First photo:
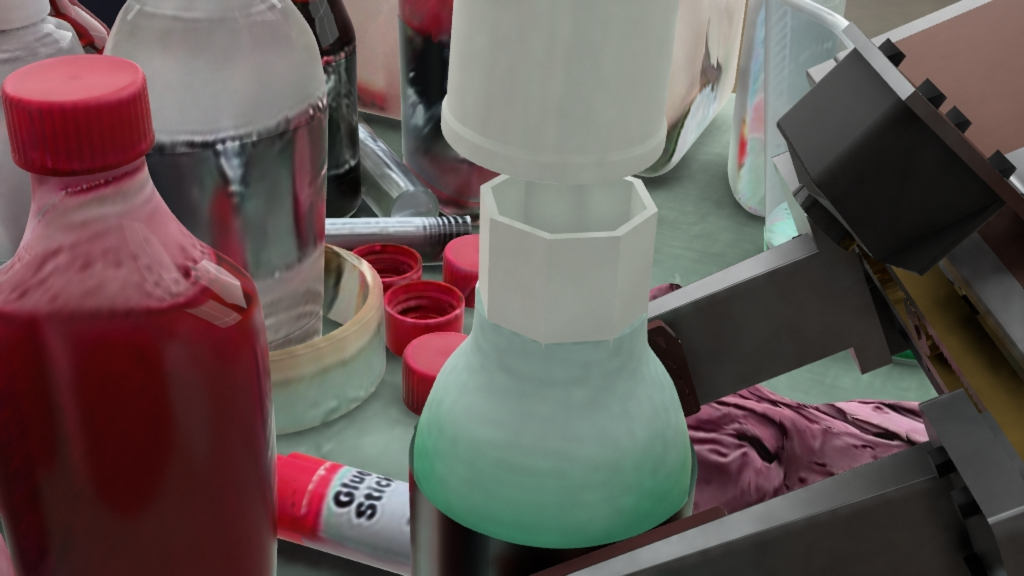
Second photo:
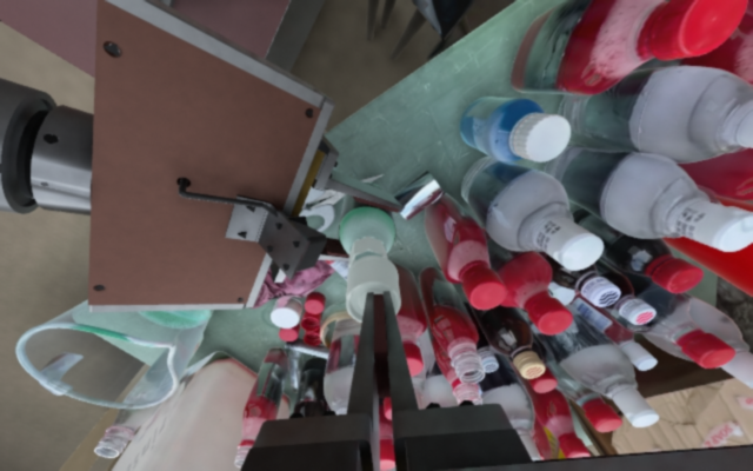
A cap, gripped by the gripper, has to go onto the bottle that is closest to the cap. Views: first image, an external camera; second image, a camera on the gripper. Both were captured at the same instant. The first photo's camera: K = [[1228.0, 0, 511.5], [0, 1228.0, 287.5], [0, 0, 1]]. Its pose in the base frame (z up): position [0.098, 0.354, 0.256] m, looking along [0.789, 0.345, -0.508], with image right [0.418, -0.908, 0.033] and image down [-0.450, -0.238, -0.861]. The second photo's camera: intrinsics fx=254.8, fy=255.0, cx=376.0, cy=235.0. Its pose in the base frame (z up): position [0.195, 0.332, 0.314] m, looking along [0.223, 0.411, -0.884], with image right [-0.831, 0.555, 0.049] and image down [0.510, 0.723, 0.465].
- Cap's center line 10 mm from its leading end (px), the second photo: [373, 286]
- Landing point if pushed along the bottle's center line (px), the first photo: [548, 197]
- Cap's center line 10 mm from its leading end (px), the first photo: [558, 72]
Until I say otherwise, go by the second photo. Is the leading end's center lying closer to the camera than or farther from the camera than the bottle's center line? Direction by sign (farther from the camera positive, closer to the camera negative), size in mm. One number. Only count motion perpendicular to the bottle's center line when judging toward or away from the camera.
2
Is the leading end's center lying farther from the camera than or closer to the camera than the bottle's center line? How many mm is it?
2 mm farther
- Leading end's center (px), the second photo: [372, 276]
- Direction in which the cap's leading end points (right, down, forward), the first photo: [-0.08, 0.85, 0.53]
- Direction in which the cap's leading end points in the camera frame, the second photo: [-0.03, -0.43, 0.90]
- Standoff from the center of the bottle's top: 9 mm
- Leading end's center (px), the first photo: [552, 139]
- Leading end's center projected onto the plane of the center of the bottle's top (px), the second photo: [372, 267]
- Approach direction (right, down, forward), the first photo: [-0.03, 0.86, 0.51]
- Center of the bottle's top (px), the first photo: [568, 197]
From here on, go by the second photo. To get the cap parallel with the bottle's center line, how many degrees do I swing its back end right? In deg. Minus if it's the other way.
1
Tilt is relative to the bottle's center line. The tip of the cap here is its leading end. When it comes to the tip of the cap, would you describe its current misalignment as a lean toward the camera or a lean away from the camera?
Away
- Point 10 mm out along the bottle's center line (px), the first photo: [572, 133]
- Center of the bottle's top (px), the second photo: [368, 266]
